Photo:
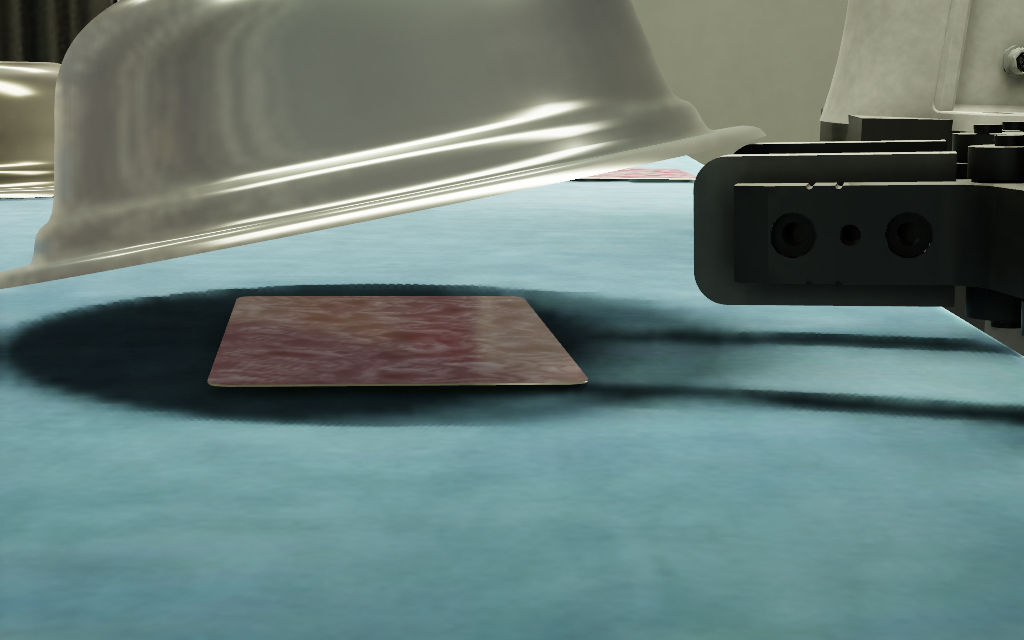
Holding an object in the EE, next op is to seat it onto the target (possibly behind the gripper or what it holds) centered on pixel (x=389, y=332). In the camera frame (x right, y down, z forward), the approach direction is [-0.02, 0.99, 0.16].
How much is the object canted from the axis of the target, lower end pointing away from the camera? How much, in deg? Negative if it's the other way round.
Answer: -4

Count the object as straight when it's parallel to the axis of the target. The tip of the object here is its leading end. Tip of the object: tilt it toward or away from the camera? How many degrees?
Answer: Away, 4°

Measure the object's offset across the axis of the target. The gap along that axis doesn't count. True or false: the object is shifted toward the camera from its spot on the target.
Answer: False

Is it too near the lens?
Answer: No

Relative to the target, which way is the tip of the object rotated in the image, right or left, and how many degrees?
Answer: Right, 12 degrees

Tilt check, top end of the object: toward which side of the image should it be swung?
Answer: Right
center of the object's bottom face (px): (378, 210)
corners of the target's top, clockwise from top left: (235, 295), (524, 295), (594, 382), (202, 385)
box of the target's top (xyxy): [202, 295, 594, 385]
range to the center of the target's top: 28.1 cm
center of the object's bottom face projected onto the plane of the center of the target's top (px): (377, 326)
